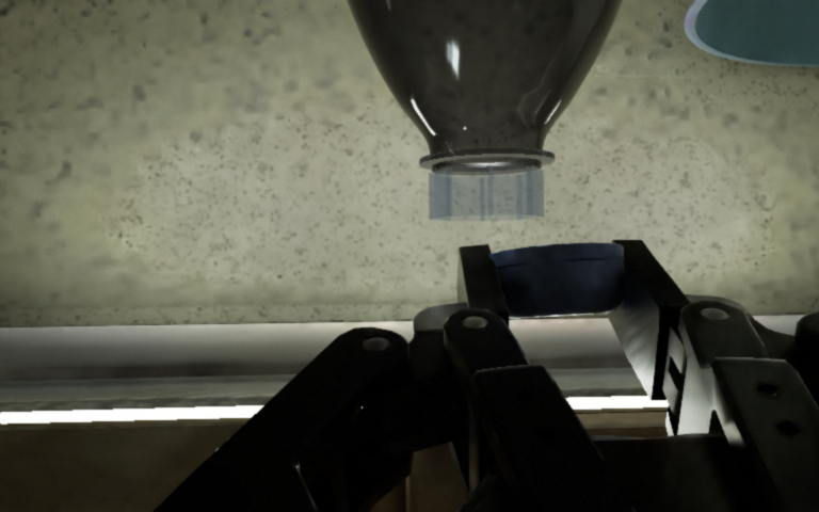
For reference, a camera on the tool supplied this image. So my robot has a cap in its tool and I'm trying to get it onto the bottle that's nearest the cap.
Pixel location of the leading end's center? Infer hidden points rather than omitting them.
[552, 251]
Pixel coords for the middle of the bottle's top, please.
[486, 218]
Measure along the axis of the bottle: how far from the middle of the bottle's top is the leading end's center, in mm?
8 mm
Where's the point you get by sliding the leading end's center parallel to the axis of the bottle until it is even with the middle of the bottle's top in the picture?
[552, 218]
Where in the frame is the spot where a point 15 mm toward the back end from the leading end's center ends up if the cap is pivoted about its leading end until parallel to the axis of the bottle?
[552, 314]
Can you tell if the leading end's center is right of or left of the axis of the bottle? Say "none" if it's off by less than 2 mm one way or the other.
right
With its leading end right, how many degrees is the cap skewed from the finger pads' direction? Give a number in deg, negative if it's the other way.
-1
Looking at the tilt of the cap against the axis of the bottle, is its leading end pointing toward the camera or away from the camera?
away
